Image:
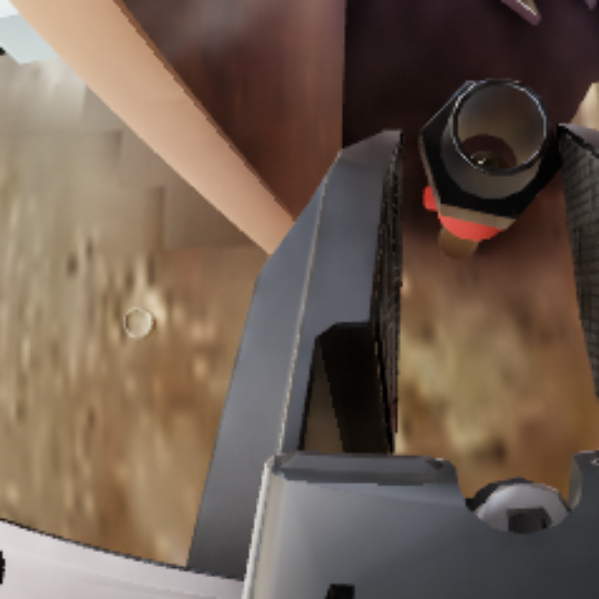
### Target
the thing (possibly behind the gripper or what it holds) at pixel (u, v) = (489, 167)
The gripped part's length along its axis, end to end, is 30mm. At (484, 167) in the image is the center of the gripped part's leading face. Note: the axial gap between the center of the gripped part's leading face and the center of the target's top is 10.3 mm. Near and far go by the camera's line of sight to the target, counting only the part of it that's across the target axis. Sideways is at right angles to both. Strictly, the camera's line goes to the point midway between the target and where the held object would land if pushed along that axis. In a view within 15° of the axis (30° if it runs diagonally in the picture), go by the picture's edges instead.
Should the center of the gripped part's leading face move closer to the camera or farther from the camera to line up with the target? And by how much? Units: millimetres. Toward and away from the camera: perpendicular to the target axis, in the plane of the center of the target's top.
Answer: Farther, 5.2 mm

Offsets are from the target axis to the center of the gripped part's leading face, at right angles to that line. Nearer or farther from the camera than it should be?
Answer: nearer

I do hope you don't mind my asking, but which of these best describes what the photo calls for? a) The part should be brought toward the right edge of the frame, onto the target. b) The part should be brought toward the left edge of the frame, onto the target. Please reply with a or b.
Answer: a

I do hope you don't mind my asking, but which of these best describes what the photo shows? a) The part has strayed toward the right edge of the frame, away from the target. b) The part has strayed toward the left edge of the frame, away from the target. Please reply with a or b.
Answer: b

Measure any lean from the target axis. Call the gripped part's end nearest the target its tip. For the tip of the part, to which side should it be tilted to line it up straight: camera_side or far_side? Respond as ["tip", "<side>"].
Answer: ["tip", "camera_side"]

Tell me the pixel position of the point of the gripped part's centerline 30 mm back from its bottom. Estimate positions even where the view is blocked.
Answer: (501, 125)

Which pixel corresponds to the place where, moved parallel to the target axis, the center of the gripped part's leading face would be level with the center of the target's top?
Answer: (475, 187)

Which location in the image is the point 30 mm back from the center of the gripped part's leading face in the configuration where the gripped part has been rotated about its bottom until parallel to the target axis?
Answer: (516, 86)
